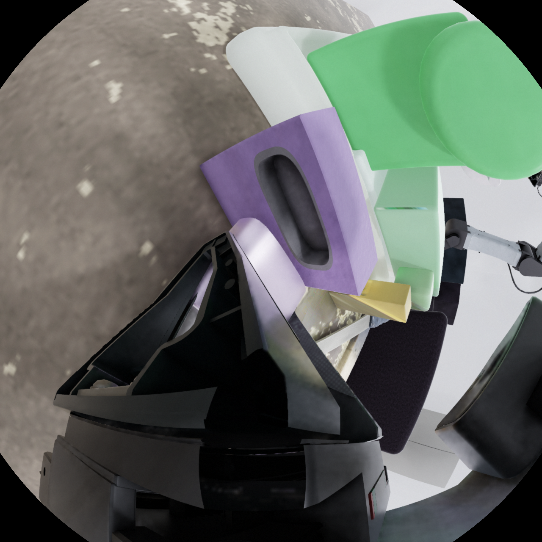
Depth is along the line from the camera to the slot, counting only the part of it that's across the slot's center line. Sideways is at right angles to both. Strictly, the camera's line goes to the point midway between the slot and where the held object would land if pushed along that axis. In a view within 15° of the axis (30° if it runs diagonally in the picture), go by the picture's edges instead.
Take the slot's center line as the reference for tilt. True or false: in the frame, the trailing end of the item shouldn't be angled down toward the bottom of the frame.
True
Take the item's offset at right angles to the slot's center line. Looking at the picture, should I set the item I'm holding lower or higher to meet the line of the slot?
higher
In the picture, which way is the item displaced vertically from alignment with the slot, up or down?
Down
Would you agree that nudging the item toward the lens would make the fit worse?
No
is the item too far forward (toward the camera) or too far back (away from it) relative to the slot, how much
too far back, 22 mm
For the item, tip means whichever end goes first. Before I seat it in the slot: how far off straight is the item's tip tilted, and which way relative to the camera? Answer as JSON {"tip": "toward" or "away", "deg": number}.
{"tip": "toward", "deg": 4}
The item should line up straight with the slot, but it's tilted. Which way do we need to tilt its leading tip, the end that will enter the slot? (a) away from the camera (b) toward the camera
a
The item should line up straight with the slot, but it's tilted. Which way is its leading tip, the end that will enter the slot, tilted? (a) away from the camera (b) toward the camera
b
